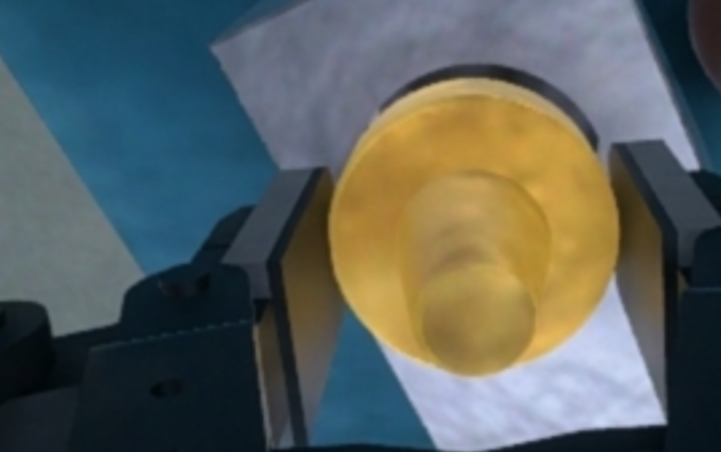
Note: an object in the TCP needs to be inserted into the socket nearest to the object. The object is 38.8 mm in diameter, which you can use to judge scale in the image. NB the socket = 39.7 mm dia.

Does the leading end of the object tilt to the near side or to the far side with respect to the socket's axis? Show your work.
If it were straight, the object would be seen about 24° from end-on
It's seen about 16° from end-on
Its rear end leans 24 - 16 = 8° to the near side, so its leading end points to the far side
So: far side

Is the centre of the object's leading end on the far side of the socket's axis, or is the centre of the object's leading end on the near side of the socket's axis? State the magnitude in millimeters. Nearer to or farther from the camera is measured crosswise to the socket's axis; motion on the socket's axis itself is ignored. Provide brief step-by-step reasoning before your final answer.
Leading end at (472, 206), socket at (479, 187)
Gap along the axis ≈ 7.7 mm
Pushed straight in, it lands at (475, 186)
Its miss has a component of 0.3 px to the near side
Scale that way ≈ 5.92 px/mm
Offset = 0.3 / 5.92 = 0.1 mm
So: 0.1 mm to the near side

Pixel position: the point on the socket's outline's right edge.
(606, 207)

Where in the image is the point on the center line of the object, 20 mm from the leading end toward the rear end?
(472, 249)

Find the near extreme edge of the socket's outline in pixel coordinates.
(498, 65)

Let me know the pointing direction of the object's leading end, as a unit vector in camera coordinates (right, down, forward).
[0.04, -0.25, 0.97]

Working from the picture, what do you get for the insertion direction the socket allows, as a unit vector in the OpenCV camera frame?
[0.11, -0.38, 0.92]
